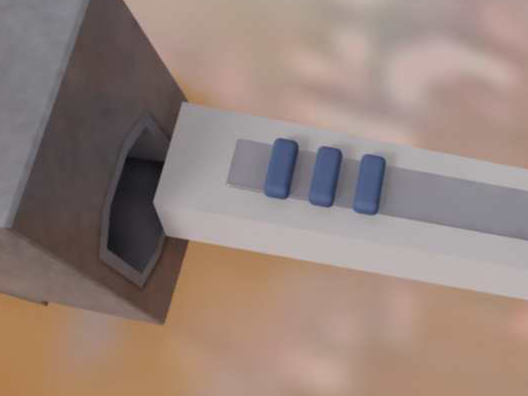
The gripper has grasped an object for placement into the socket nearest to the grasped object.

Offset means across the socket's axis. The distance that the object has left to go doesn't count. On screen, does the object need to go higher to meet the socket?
No
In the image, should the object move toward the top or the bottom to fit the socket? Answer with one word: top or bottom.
bottom
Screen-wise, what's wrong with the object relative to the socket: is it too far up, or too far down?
It's too far up on the screen.
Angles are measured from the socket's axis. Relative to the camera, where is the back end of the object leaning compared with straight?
Away from the camera
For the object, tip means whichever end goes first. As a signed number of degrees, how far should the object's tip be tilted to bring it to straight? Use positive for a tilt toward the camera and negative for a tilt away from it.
-12°
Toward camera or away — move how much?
1.8 mm toward the camera.
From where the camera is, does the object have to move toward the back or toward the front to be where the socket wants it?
front
